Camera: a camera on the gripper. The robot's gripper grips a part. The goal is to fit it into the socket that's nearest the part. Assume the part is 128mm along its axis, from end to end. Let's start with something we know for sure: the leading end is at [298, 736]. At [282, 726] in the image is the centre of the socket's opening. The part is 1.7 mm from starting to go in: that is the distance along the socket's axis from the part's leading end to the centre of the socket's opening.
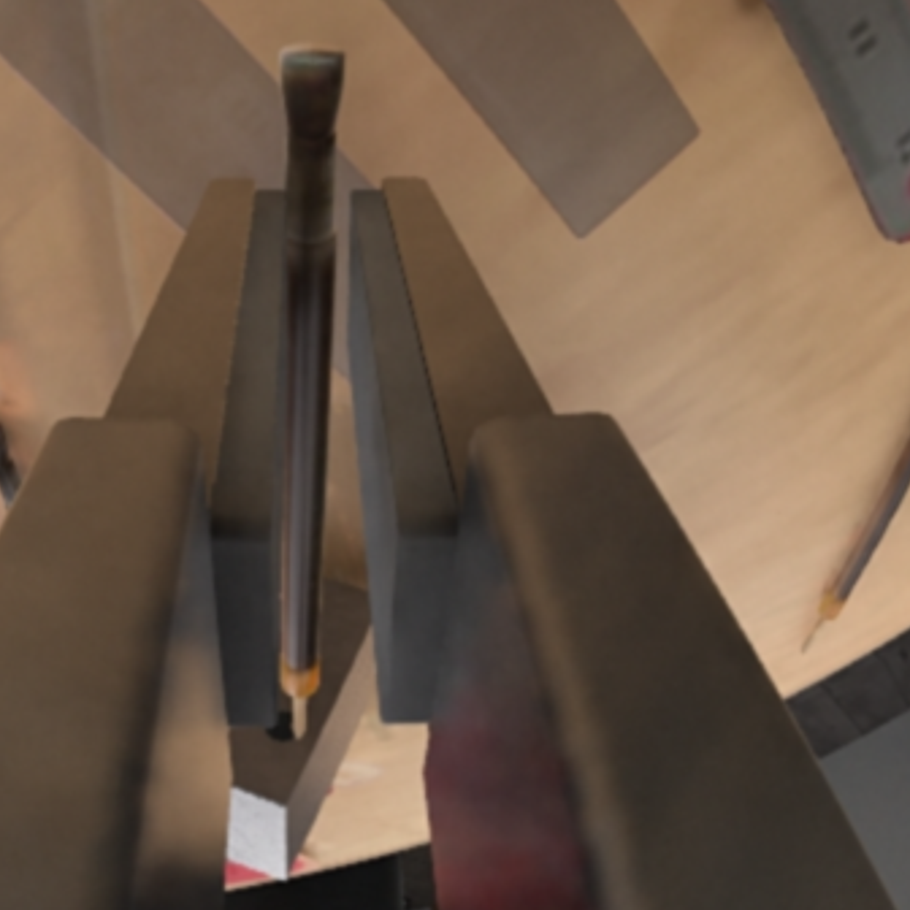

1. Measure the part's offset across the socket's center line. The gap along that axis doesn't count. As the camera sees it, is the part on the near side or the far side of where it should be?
the near side
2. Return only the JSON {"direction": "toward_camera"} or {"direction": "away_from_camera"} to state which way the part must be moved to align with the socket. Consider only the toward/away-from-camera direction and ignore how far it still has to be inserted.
{"direction": "away_from_camera"}
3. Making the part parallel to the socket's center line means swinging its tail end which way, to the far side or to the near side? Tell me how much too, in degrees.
0 deg
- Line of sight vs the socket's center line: 27 deg
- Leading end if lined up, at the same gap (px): [282, 722]
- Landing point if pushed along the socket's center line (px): [298, 740]
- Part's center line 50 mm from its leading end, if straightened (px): [302, 584]
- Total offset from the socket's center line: 4.3 mm
